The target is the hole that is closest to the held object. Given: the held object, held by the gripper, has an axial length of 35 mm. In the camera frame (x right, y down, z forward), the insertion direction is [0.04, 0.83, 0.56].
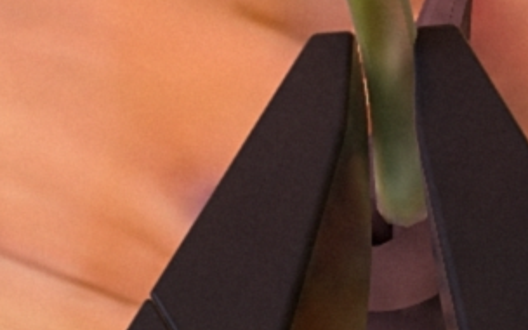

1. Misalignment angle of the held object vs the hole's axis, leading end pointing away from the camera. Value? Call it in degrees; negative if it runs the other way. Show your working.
If it were straight, the held object would be seen about 40° from end-on
It's seen about 40° from end-on
Its tail end leans 40 - 40 = 0°
Final answer: 0

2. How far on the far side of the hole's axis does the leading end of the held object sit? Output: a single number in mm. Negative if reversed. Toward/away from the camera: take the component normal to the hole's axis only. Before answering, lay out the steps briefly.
Leading end at (404, 206), hole at (370, 222)
Gap along the axis ≈ 6.6 mm
Pushed straight in, it lands at (403, 249)
Its miss has a component of 26.1 px closer to the camera
Scale that way ≈ 7.82 px/mm
Offset = 26.1 / 7.82 = 3.3 mm
Final answer: -3.3

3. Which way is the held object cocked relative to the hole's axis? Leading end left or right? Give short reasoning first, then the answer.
Leading end at (404, 206)
20 mm back along its center line: (382, 62)
If it were straight, that would be at (407, 59)
The difference has a component of 25.3 px left
At about 11.0 px/mm, that's 25.3 / 11.0 = 2.3 mm
Its tail end leans asin(2.3 / 20) = 7° that way, so its leading end points right
Final answer: right

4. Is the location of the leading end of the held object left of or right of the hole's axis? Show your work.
Leading end at (404, 206), hole at (370, 222)
Gap along the axis ≈ 6.6 mm
Pushed straight in, it lands at (403, 249)
Its miss has a component of 32.9 px right
Scale that way ≈ 9.63 px/mm
Offset = 32.9 / 9.63 = 3.4 mm
Final answer: right

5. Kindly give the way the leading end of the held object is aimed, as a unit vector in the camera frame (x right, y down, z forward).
[0.15, 0.82, 0.55]

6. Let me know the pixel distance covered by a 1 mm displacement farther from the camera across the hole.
7.6
